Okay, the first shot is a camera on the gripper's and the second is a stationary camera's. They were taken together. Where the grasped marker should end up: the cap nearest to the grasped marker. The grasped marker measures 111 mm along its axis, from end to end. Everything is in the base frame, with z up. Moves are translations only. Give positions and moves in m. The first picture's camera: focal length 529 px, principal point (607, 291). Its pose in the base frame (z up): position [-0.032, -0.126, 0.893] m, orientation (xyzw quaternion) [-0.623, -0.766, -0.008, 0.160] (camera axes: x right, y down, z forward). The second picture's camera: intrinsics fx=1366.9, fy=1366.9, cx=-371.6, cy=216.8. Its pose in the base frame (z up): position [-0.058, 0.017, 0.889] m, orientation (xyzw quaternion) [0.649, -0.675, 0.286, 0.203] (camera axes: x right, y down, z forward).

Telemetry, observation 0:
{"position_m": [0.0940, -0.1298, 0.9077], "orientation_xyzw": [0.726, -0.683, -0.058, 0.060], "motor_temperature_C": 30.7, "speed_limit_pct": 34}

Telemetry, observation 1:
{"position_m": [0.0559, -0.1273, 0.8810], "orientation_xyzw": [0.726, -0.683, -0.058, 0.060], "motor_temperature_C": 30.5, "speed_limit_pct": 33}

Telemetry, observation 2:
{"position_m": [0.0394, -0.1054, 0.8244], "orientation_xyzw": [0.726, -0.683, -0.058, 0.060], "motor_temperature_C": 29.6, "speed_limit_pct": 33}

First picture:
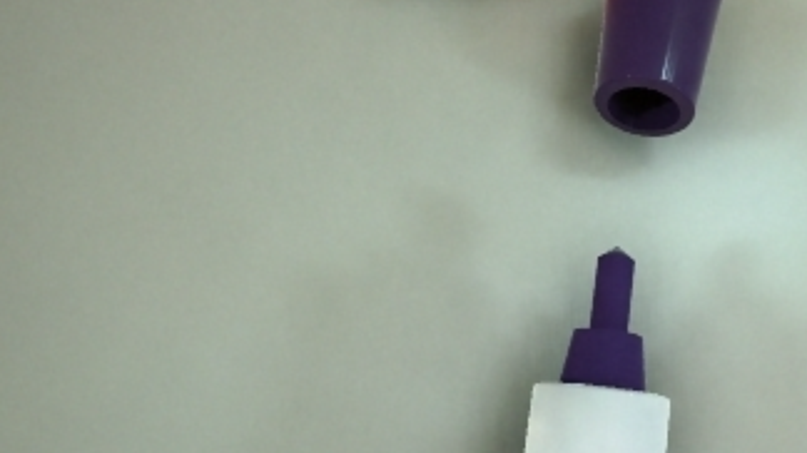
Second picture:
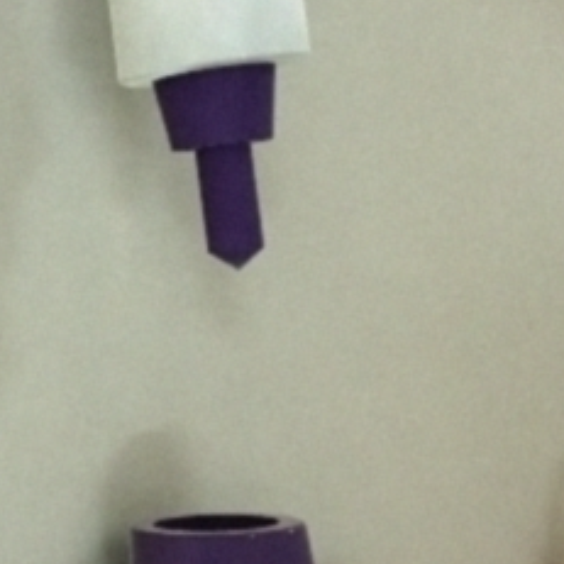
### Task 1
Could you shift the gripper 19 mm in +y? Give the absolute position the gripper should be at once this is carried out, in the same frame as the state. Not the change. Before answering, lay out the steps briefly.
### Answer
Now at [0.0394, -0.1054, 0.8244]
Move by [0.0000, 0.0190, 0.0000]
x: 0.0394 + 0.0000 = 0.0394
y: -0.1054 + 0.0190 = -0.0864
z: 0.8244 + 0.0000 = 0.8244
So: [0.0394, -0.0864, 0.8244]
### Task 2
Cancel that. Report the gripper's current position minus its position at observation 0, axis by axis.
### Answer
[-0.0546, 0.0244, -0.0833]
